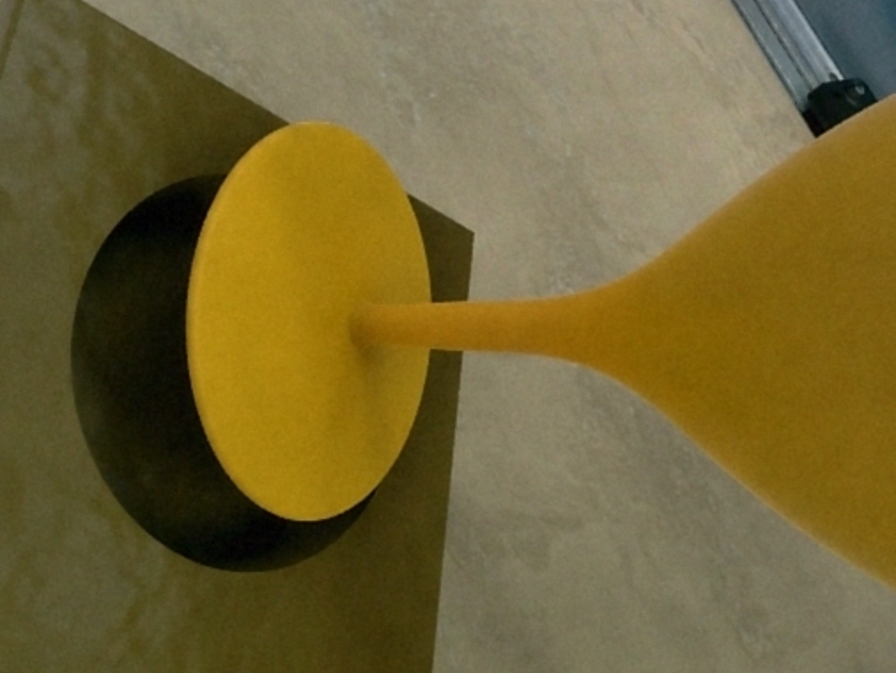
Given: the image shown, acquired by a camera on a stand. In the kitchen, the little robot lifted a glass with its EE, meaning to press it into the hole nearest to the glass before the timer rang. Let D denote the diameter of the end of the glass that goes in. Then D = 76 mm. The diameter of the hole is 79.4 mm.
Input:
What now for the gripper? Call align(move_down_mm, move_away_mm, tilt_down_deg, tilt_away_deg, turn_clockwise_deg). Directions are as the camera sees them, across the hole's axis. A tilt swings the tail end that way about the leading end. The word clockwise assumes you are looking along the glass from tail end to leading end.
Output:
align(5.9, -8.1, -12, -11, 0)
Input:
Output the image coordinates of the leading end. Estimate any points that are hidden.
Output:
[325, 323]
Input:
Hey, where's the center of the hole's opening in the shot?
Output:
[261, 367]
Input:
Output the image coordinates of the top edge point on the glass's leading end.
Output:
[314, 123]
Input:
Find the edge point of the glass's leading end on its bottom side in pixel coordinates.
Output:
[336, 510]
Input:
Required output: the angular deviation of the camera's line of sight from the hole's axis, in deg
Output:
37°
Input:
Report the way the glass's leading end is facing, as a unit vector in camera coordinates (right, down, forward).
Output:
[-0.81, -0.04, 0.59]
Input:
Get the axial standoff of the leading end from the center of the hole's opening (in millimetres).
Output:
12.6 mm
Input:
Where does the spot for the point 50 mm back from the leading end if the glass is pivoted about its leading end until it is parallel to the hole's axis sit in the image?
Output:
[542, 270]
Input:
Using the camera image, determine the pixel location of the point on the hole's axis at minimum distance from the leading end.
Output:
[300, 360]
